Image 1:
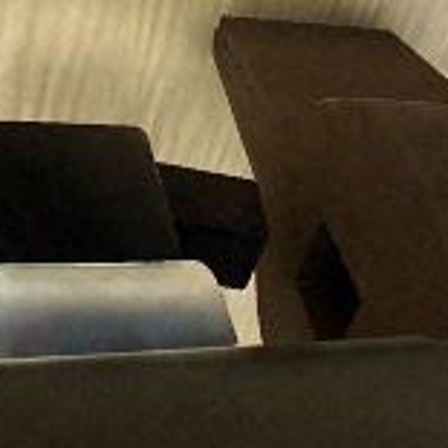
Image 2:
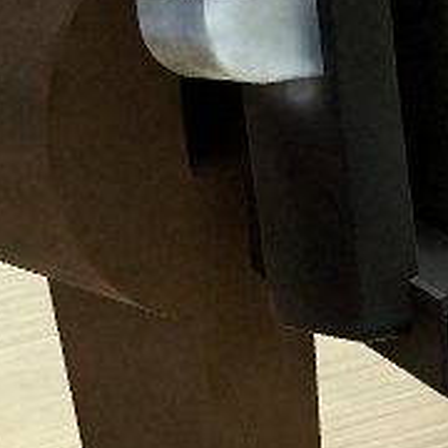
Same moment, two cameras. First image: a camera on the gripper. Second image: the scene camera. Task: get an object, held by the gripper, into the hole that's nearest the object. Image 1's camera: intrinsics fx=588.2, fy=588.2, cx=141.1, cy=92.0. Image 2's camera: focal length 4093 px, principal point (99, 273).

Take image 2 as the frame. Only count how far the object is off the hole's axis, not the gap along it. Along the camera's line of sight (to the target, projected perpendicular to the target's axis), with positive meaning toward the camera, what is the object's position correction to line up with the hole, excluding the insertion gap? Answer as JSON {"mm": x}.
{"mm": 6.8}

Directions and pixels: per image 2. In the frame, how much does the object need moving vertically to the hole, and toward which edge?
8.8 mm, toward the top edge

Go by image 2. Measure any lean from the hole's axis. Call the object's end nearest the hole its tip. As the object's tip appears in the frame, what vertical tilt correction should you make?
Tip tilted down
